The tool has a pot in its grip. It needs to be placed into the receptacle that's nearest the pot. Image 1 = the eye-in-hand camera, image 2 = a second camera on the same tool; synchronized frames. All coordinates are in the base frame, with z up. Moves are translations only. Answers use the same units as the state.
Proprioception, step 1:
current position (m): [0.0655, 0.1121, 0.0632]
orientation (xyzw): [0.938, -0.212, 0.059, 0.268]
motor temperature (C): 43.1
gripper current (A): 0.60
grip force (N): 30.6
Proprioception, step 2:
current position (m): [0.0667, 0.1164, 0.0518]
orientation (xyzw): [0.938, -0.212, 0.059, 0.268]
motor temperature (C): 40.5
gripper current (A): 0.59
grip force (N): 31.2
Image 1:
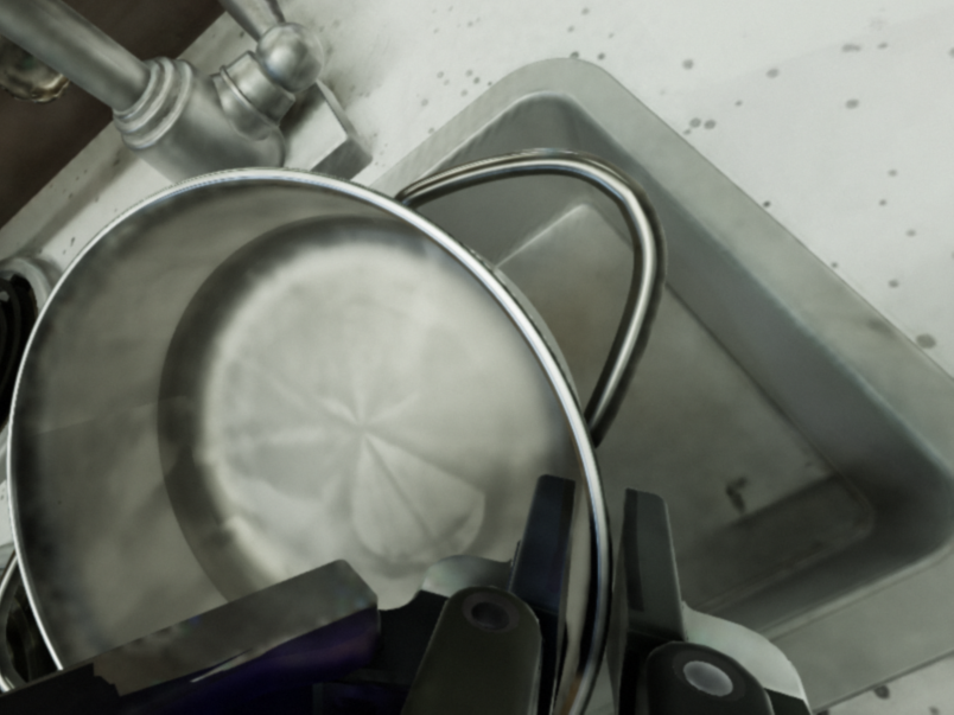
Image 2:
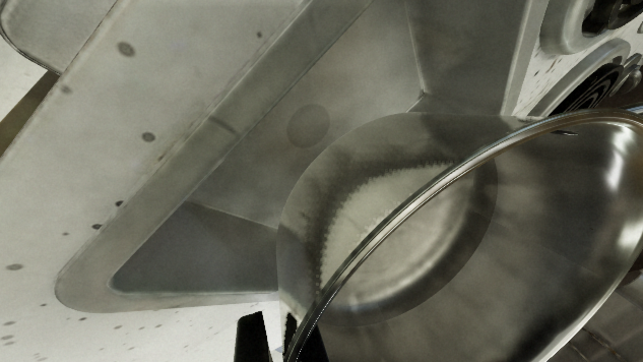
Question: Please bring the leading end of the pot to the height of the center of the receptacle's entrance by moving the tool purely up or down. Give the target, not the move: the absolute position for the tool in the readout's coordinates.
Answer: [0.0667, 0.1164, 0.0256]
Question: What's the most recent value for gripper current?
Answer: 0.59 A
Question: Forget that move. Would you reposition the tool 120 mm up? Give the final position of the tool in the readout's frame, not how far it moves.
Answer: [0.0667, 0.1164, 0.1718]
